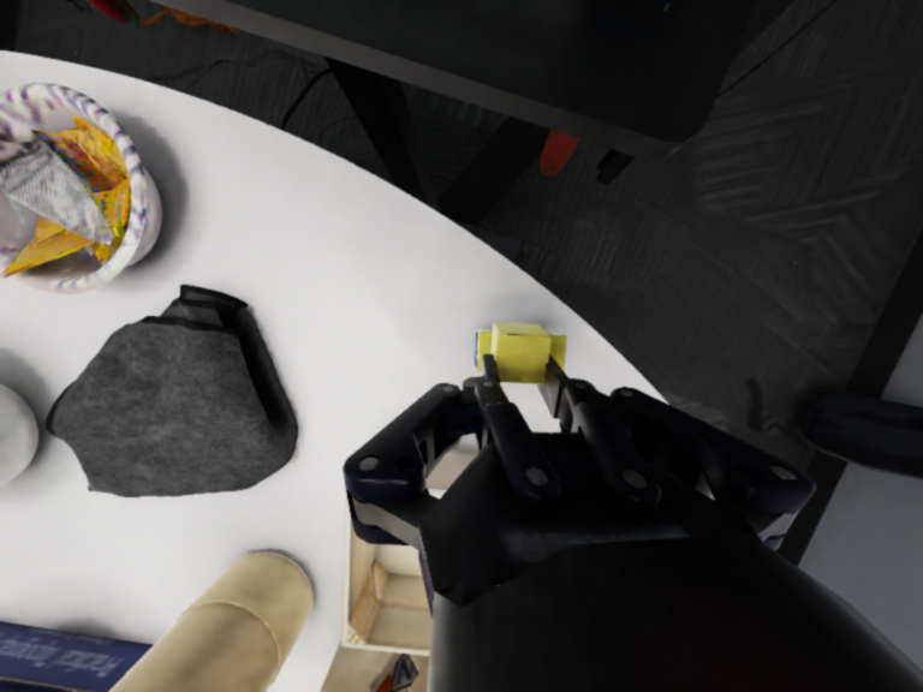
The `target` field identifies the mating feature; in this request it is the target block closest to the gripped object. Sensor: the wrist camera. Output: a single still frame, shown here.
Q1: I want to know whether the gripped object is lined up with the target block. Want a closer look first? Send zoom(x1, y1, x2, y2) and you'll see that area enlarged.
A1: zoom(410, 230, 610, 430)
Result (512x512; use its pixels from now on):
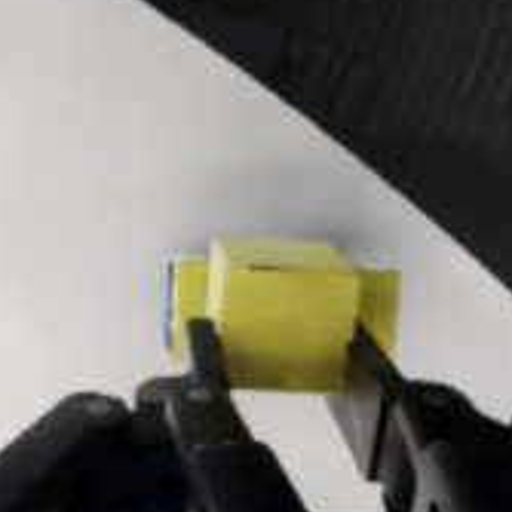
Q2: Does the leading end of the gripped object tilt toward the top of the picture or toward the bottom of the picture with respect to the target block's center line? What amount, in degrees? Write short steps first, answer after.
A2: Leading end at (266, 294)
20 mm back along its center line: (279, 321)
If it were straight, that would be at (279, 301)
The difference has a component of 20.0 px toward the bottom of the picture
At about 4.31 px/mm, that's 20.0 / 4.31 = 4.6 mm
Its tail end leans asin(4.6 / 20) = 13° that way, so its leading end points toward the top of the picture
Answer: up, 13 degrees
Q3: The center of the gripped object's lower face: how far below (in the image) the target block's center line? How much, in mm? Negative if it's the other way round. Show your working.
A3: Leading end at (266, 294), target block at (285, 317)
Gap along the axis ≈ 5.7 mm
Pushed straight on, it lands at (262, 292)
Its miss has a component of 25.1 px toward the top of the picture
Scale that way ≈ 3.73 px/mm
Offset = 25.1 / 3.73 = 6.7 mm
Answer: -6.7
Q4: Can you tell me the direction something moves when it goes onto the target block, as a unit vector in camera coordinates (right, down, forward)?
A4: [0.04, -0.09, 1.00]
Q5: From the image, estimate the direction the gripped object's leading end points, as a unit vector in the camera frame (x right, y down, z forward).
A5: [0.03, -0.32, 0.95]
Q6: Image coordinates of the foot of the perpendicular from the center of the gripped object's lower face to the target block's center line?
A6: (289, 320)
